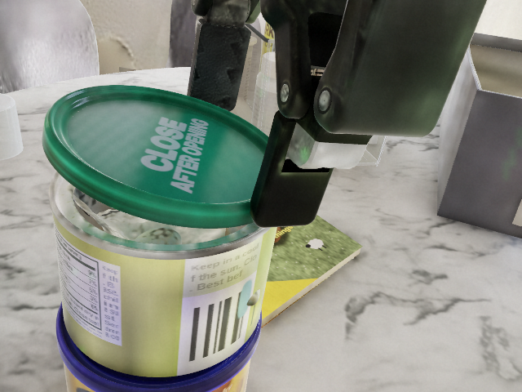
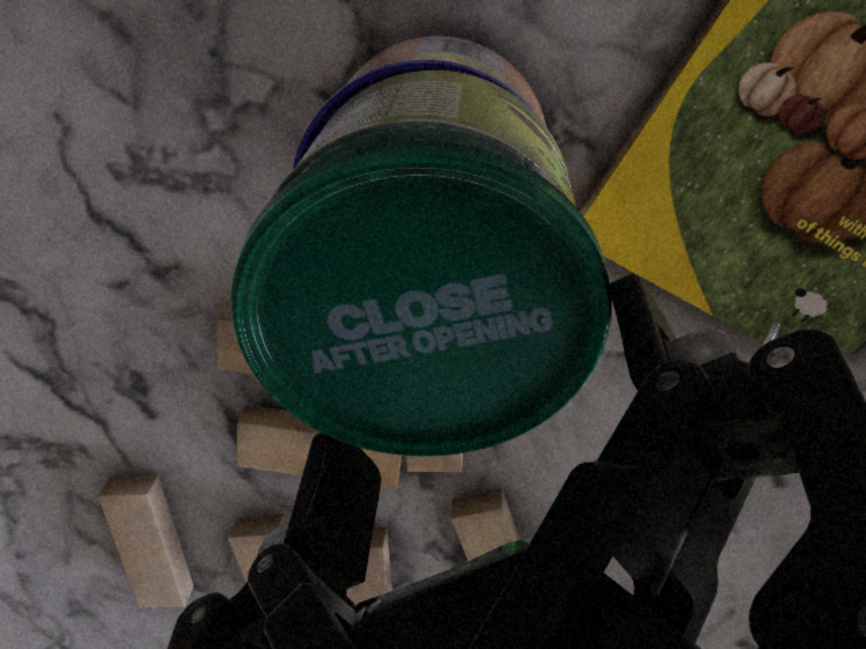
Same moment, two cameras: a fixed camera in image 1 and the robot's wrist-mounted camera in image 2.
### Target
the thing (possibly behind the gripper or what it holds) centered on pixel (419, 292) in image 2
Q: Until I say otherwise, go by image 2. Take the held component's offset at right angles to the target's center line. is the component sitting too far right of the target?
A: yes
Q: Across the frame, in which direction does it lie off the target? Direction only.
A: right
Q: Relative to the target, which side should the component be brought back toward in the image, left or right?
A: Left
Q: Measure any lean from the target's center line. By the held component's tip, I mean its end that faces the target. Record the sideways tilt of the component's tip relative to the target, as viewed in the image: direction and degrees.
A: Left, 4.6°
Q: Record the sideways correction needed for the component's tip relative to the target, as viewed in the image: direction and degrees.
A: Right, 4.6°
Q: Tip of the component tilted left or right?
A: Left
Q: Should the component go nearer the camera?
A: No
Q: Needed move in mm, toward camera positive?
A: -0.6 mm
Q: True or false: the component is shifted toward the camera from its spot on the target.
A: True
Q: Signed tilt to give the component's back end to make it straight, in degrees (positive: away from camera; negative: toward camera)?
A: -10.4°
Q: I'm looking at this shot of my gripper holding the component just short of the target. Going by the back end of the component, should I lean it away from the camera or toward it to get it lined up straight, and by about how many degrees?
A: Toward the camera, 10.4°
